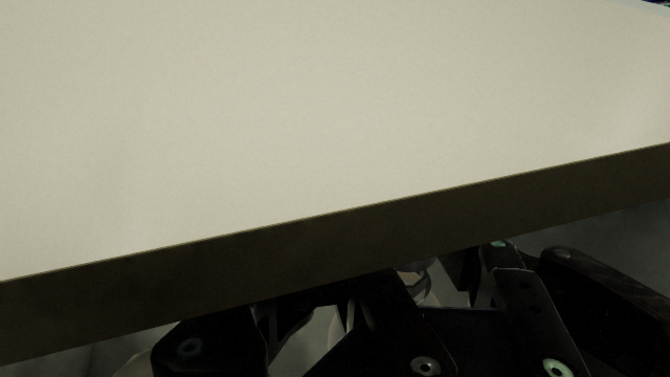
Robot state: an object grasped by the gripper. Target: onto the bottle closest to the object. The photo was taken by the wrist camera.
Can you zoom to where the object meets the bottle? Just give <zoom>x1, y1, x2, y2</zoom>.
<zoom>340, 200, 450, 310</zoom>
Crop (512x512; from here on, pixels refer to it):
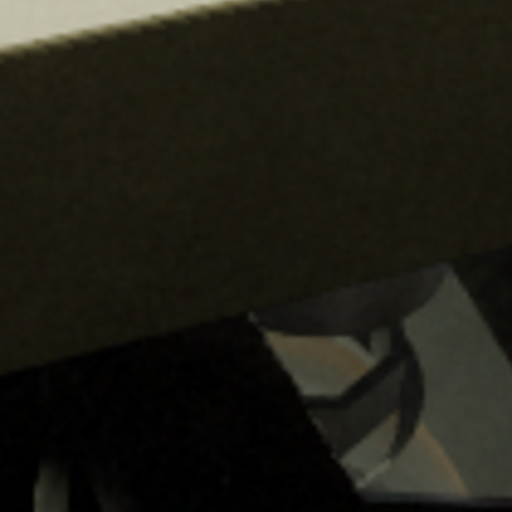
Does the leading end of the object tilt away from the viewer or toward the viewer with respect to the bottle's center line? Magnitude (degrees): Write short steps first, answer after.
Leading end at (296, 227)
10 mm back along its center line: (308, 144)
If it were straight, that would be at (309, 150)
The difference has a component of 5.4 px away from the viewer
At about 7.81 px/mm, that's 5.4 / 7.81 = 0.7 mm
Its upper end leans asin(0.7 / 10) = 4° that way, so its leading end points toward the viewer
=> toward, 4 degrees
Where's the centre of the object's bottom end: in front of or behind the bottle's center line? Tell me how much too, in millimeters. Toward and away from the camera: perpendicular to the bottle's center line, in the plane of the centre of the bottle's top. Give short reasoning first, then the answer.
Leading end at (296, 227), bottle at (286, 314)
Gap along the axis ≈ 6.0 mm
Pushed straight on, it lands at (289, 271)
Its miss has a component of 42.3 px away from the viewer
Scale that way ≈ 8.13 px/mm
Offset = 42.3 / 8.13 = 5.2 mm
=> behind, 5.2 mm
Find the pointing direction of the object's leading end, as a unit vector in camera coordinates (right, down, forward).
[0.00, 0.83, 0.56]
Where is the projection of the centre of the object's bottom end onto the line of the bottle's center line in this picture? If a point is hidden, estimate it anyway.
(293, 270)
